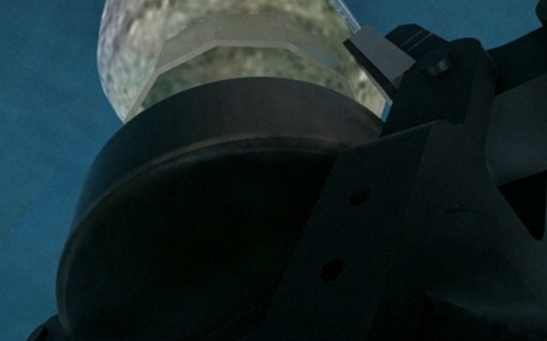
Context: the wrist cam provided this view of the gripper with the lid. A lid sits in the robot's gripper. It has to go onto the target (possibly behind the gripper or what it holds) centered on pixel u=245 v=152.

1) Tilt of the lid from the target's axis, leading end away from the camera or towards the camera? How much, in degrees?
Away, 1°
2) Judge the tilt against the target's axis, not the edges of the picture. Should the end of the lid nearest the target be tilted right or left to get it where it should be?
right
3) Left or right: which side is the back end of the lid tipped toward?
Right
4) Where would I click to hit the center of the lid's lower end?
(248, 224)
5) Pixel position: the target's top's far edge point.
(246, 240)
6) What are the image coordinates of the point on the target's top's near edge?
(243, 38)
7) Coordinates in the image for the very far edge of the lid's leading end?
(250, 329)
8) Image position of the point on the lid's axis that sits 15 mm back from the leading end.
(257, 283)
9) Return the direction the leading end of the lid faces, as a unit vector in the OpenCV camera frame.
[-0.06, -0.51, 0.85]
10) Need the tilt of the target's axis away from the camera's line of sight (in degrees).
35°
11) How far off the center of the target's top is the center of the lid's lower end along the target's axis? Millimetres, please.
24.3 mm
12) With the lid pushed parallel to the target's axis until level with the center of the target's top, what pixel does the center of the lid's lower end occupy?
(247, 153)
